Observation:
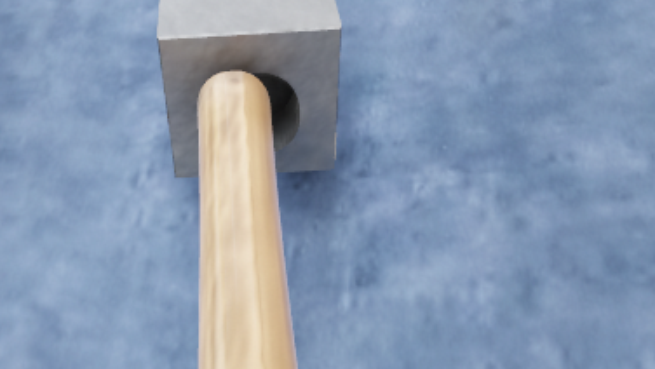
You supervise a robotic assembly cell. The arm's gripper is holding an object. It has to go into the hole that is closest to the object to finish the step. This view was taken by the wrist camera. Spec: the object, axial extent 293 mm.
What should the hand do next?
Shift the object 6.1 mm to the right and 7.5 mm away from the viewer. Then slide it straight in.
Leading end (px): (234, 104)
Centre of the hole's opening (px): (256, 115)
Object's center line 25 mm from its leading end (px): (237, 169)
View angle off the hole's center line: 42°
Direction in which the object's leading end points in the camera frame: [-0.02, -0.57, 0.82]
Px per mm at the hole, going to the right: 3.4
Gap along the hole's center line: 2.9 mm
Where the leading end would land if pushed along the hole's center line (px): (233, 98)
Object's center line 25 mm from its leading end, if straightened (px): (237, 170)
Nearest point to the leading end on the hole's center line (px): (256, 122)
